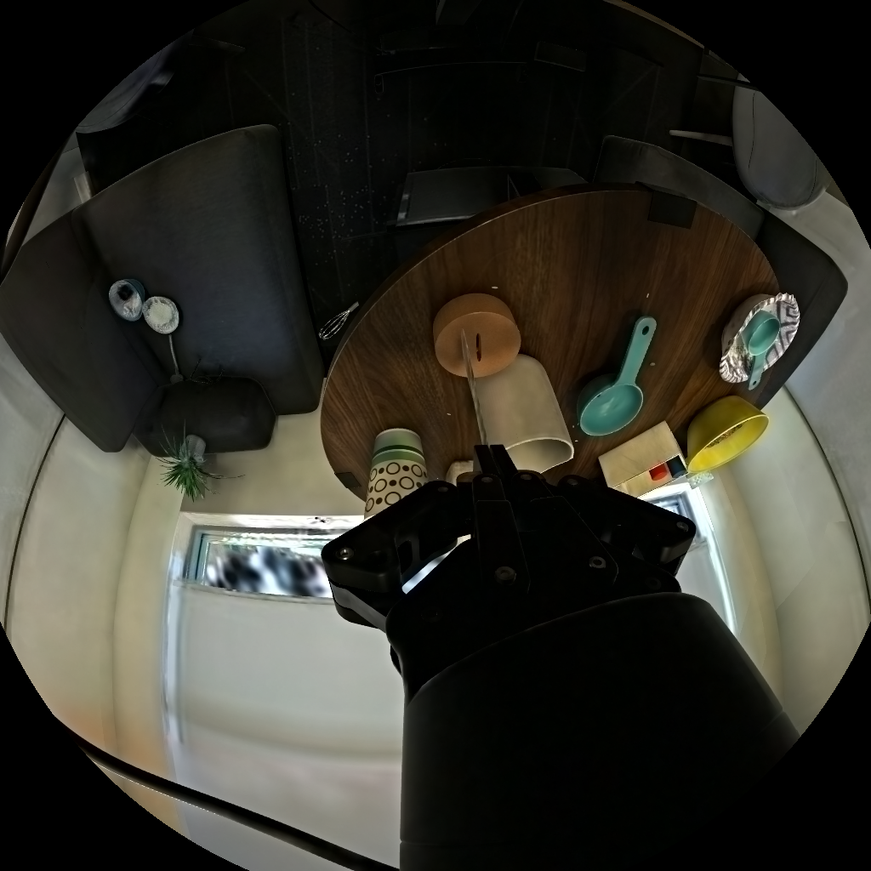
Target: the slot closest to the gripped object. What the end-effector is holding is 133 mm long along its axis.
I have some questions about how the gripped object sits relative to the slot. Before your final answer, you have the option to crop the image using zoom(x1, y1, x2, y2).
zoom(360, 250, 570, 460)
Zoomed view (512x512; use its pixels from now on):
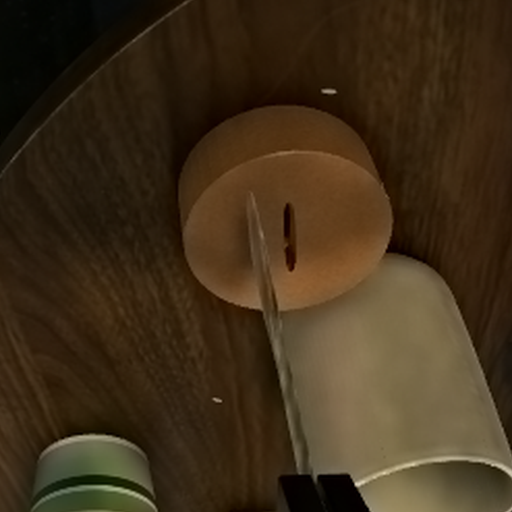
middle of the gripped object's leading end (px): (253, 232)
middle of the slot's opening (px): (290, 238)
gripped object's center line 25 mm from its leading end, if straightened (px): (264, 286)
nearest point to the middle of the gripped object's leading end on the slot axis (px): (294, 254)
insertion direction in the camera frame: [-0.07, -0.83, 0.56]
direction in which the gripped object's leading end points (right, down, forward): [-0.05, -0.72, 0.69]
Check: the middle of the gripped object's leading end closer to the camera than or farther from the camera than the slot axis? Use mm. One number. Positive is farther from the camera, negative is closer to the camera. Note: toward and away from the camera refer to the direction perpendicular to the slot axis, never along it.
-13.2
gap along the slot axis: 8.2 mm
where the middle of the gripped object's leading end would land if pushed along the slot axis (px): (250, 216)
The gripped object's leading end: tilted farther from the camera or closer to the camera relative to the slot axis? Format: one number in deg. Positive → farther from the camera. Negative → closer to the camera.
+10
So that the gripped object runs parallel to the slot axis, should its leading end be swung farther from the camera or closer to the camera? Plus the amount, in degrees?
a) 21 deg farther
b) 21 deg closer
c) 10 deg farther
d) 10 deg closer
d
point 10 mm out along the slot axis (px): (295, 258)
